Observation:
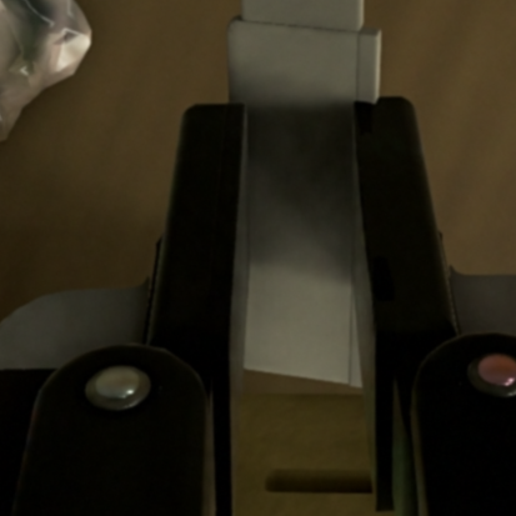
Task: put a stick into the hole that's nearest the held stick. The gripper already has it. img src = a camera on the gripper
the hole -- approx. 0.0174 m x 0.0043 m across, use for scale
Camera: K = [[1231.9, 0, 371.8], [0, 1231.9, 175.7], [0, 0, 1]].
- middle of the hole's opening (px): (335, 481)
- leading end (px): (302, 373)
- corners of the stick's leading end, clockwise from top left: (241, 358), (369, 377), (365, 389), (236, 369)
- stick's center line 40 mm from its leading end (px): (302, 59)
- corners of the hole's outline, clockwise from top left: (265, 468), (404, 469), (407, 494), (264, 493)
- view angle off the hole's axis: 46 degrees
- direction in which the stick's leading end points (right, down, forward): [-0.03, 0.86, 0.51]
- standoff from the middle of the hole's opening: 17.1 mm
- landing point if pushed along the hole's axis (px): (300, 483)
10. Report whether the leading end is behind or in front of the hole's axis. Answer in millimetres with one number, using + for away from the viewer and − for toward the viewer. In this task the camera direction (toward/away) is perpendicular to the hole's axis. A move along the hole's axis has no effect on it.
-0.5
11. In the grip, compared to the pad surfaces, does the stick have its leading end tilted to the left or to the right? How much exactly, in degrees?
0 degrees
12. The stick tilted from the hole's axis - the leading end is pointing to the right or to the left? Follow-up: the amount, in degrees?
right, 1 degree
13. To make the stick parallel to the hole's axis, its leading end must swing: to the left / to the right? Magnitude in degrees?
left, 1 degree
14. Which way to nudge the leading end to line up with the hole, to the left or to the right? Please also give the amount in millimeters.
right, 4.3 mm
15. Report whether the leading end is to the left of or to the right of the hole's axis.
left
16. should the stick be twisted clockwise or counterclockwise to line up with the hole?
counterclockwise
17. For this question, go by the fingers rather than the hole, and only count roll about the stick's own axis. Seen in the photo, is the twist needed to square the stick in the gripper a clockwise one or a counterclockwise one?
It's a counterclockwise twist.
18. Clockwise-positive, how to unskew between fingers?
-15°
